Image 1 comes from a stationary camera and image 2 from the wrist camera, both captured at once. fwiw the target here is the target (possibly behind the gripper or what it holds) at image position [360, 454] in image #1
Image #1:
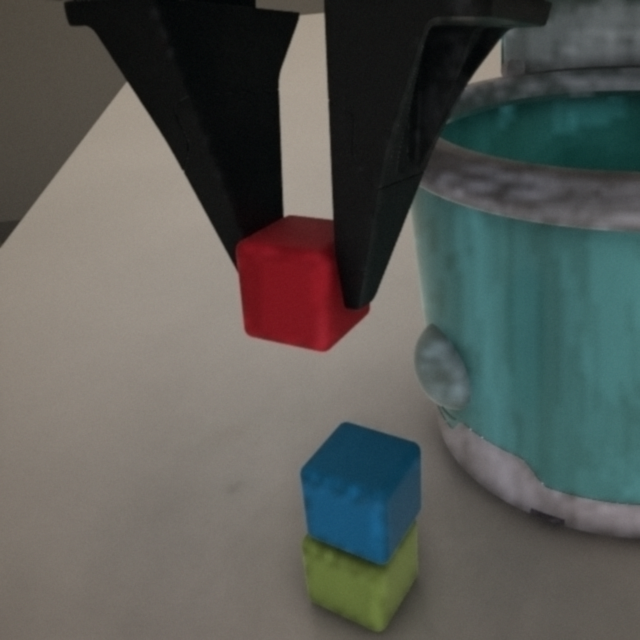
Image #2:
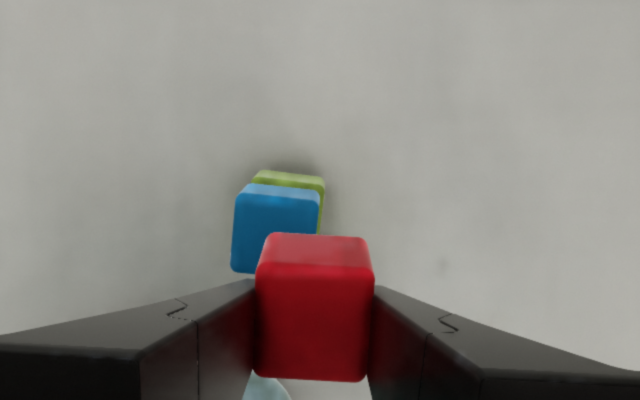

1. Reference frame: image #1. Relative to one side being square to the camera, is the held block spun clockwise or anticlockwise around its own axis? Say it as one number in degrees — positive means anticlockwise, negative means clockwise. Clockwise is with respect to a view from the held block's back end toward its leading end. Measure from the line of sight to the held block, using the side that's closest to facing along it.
-31
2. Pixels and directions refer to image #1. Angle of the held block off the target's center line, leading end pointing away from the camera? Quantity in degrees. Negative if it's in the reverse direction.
-4
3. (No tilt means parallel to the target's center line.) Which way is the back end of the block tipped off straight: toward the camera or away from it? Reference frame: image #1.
The back end is tipped away from the camera.
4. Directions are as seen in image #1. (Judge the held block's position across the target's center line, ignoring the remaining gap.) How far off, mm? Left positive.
11 mm
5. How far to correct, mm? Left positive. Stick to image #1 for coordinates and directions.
-11 mm
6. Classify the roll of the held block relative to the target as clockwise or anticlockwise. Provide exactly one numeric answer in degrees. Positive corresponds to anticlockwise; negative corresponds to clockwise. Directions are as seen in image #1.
3
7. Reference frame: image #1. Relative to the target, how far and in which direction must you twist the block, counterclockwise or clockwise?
Twist it 3° clockwise.
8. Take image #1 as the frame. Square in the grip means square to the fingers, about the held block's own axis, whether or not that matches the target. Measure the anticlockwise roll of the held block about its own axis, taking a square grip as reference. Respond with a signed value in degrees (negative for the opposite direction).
0
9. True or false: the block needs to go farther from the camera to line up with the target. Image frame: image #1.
False
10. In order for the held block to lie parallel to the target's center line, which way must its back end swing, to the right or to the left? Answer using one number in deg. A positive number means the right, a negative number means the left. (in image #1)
-2
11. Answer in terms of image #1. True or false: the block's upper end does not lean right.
false
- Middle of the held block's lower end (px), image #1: (309, 326)
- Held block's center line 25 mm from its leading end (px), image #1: (303, 235)
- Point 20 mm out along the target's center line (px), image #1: (356, 395)
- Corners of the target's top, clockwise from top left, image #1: (342, 417), (421, 441), (381, 497), (298, 467)
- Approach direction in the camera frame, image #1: [0.08, 0.87, 0.49]
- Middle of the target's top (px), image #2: (273, 238)
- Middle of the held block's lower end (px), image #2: (314, 282)
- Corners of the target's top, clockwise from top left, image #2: (236, 194), (318, 204), (309, 280), (229, 271)
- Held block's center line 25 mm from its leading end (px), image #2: (312, 326)
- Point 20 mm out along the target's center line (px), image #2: (267, 254)
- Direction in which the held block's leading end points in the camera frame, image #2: [0.01, -0.24, 0.97]
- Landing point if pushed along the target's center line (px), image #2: (316, 246)
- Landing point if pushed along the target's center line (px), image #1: (320, 438)
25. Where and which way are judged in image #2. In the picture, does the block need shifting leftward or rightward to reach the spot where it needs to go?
It needs shifting leftward.
